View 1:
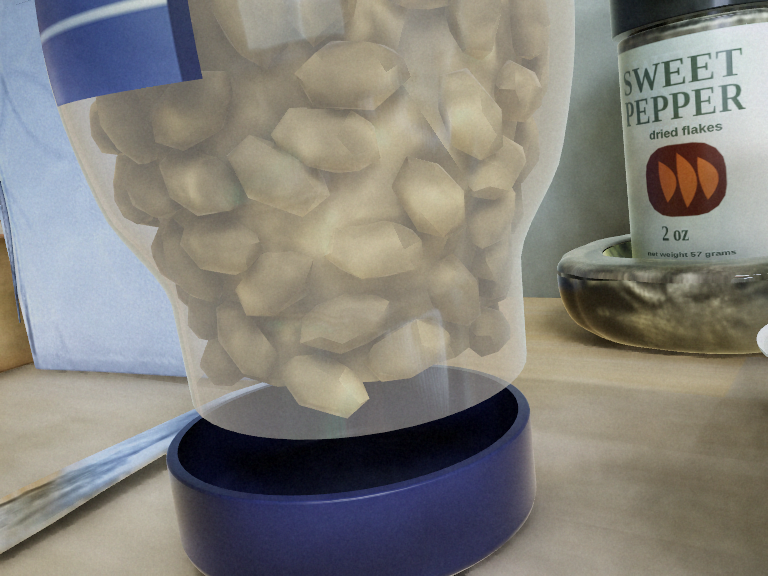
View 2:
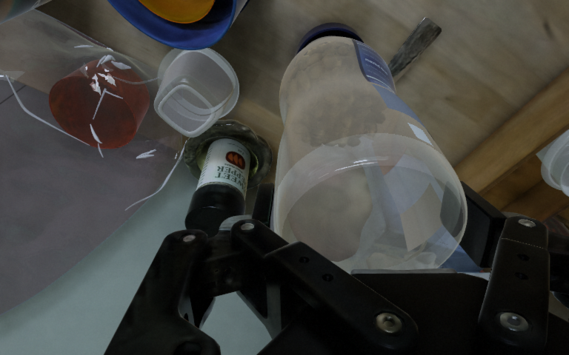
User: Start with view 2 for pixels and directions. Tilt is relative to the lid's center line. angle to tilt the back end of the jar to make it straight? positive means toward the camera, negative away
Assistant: -3°

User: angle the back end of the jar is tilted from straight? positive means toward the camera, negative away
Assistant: +3°

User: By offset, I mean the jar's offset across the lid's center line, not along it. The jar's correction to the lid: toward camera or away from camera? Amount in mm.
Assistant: Toward camera, 0.8 mm.

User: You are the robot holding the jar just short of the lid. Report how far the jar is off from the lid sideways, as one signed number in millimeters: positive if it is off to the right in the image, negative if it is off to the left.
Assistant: -3.2 mm
